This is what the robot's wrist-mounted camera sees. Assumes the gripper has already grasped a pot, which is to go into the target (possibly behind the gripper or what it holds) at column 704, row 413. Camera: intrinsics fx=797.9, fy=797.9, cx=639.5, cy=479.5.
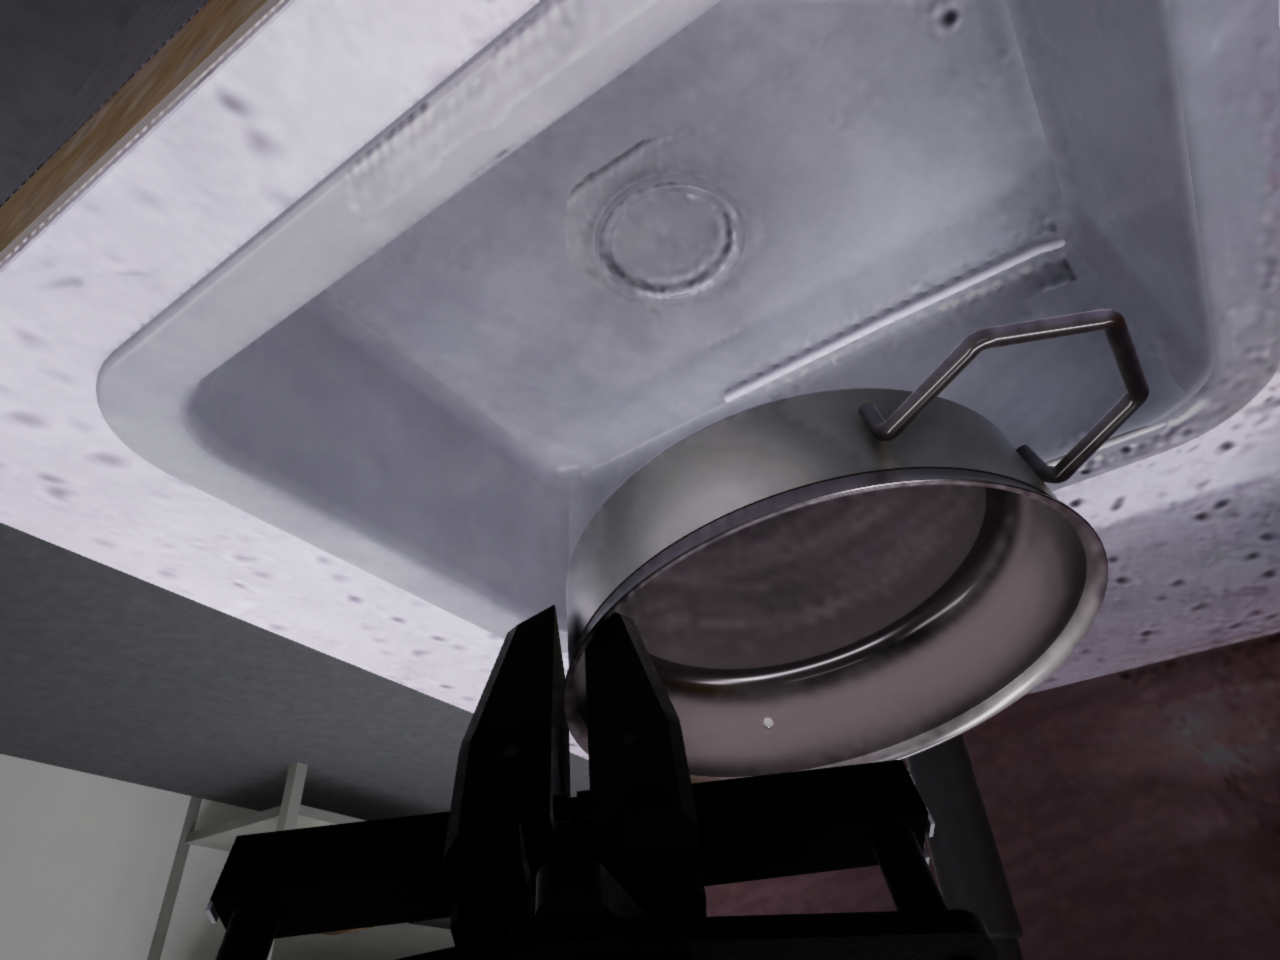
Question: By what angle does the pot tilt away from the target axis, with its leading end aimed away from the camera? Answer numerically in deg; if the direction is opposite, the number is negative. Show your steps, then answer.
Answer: Leading end at x=790, y=557
20 mm back along its center line: x=820, y=637
If it were straight, that would be at x=807, y=645
The difference has a component of 5.0 px towards the camera
At about 2.17 px/mm, that's 5.0 / 2.17 = 2.3 mm
Its tail end leans asin(2.3 / 20) = 7° that way, so its leading end points away from the camera
Answer: 7
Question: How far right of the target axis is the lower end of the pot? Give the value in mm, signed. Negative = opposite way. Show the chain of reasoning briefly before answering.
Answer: Leading end at x=790, y=557, target at x=704, y=413
Gap along the axis ≈ 43.7 mm
Pushed straight in, it lands at x=760, y=403
Its miss has a component of 56.1 px right
Scale that way ≈ 4.13 px/mm
Offset = 56.1 / 4.13 = 13.6 mm
Answer: 13.6
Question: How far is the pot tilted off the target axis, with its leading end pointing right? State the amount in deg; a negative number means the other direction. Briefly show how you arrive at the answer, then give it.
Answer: Leading end at x=790, y=557
20 mm back along its center line: x=820, y=637
If it were straight, that would be at x=807, y=645
The difference has a component of 12.9 px right
At about 5.24 px/mm, that's 12.9 / 5.24 = 2.5 mm
Its tail end leans asin(2.5 / 20) = 7° that way, so its leading end points left
Answer: -7
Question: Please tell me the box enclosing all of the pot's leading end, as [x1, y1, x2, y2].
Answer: [569, 383, 1009, 678]
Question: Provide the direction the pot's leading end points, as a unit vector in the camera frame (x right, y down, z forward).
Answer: [-0.15, -0.70, 0.70]
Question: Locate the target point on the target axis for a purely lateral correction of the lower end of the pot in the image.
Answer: x=726, y=567
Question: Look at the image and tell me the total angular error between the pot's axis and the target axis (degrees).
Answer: 10 deg
